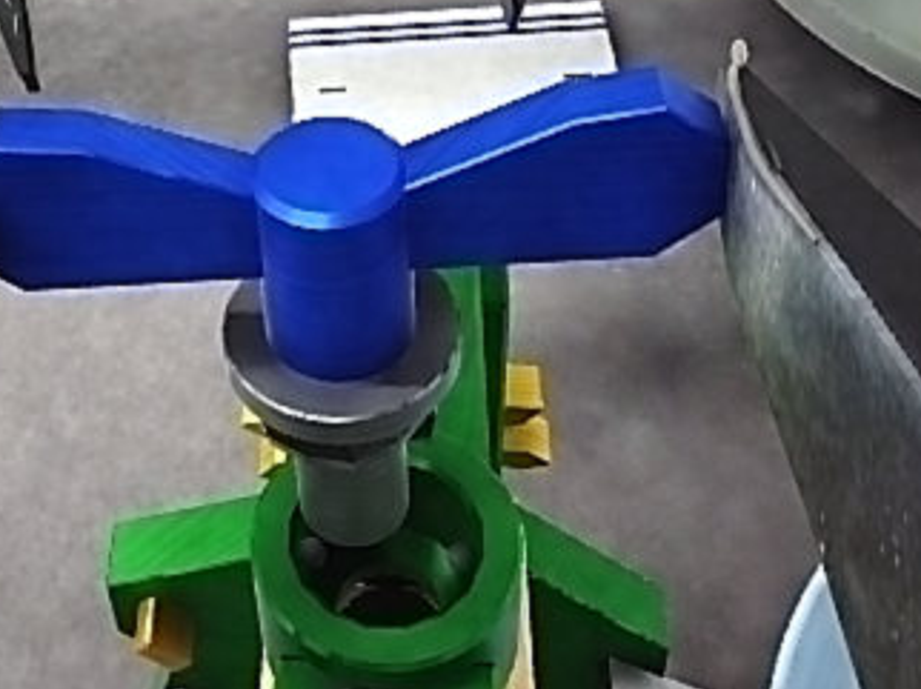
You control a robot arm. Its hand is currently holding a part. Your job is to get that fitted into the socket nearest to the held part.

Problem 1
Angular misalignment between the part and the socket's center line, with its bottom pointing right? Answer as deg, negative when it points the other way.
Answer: +1
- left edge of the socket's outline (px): (292, 537)

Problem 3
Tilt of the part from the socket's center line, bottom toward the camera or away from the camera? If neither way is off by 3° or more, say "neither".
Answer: toward
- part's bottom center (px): (354, 507)
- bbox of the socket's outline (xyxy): [294, 457, 476, 623]

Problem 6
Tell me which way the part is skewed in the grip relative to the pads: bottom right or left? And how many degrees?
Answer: 1° right

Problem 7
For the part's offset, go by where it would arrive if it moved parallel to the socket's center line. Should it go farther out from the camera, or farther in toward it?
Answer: Farther in toward the camera, 2.8 mm.

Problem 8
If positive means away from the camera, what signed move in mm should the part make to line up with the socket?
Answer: -2.8 mm
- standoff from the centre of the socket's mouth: 1.3 mm
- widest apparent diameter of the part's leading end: 109 px
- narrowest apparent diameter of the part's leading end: 92 px

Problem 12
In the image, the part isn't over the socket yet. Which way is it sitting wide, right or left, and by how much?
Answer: Left, 3.2 mm
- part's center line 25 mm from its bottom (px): (343, 358)
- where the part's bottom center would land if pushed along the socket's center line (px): (355, 513)
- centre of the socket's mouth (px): (385, 536)
